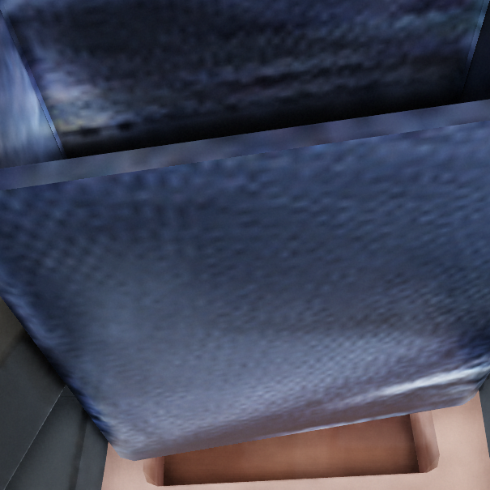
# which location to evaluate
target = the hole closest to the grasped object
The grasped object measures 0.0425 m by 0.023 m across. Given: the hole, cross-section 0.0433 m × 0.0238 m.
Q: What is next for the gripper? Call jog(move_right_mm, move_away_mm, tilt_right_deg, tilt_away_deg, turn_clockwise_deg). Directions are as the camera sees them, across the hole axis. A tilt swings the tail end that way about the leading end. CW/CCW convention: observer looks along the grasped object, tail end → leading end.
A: jog(0.1, -0.4, -1, -3, 7)
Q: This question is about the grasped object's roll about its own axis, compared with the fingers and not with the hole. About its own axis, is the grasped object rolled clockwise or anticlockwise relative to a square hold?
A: Anticlockwise
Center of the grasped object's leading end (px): [283, 342]
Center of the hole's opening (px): [285, 395]
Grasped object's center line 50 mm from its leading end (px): [280, 23]
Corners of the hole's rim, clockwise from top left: [150, 329], [412, 314], [443, 471], [141, 487]
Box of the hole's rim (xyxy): [141, 314, 443, 487]
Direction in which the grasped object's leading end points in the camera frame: [0.04, 0.61, 0.79]
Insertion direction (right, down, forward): [0.06, 0.57, 0.82]
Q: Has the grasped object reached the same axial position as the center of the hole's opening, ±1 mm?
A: No
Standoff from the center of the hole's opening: 22.1 mm
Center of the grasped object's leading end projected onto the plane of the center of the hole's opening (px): [285, 393]
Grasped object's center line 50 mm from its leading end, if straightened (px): [270, 55]
